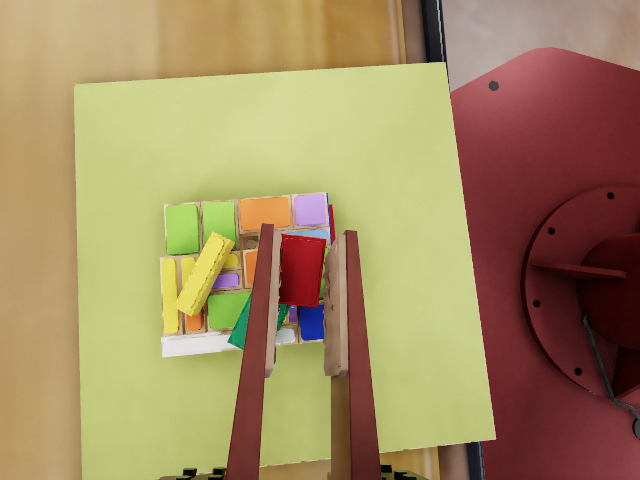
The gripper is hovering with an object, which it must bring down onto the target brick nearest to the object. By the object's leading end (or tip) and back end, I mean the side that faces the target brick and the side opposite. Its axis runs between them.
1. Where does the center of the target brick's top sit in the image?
(264, 312)
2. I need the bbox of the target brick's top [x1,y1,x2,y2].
[229, 268, 298, 357]
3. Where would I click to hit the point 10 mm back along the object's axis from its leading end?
(299, 271)
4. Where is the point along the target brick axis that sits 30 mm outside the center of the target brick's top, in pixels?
(253, 320)
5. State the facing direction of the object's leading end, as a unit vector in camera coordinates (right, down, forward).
[-0.14, -0.06, 0.99]
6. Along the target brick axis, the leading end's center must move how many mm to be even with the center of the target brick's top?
Hard to tell from nearly end-on: roughly 2 to 17 mm. A look from the side would help.
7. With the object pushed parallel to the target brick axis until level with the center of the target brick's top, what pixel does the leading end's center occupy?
(297, 267)
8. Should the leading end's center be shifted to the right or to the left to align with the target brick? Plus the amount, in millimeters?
12.3 mm left
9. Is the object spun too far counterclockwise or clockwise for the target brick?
Counterclockwise
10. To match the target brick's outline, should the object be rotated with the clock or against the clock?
with
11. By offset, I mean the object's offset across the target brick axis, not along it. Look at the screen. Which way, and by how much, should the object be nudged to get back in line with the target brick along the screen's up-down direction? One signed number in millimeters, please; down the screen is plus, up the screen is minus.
+16.6 mm
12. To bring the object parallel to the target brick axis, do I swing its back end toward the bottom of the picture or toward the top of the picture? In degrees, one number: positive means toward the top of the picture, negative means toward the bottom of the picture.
10
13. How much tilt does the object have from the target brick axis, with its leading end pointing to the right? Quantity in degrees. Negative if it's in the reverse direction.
-6
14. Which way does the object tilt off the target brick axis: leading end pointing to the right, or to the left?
Left
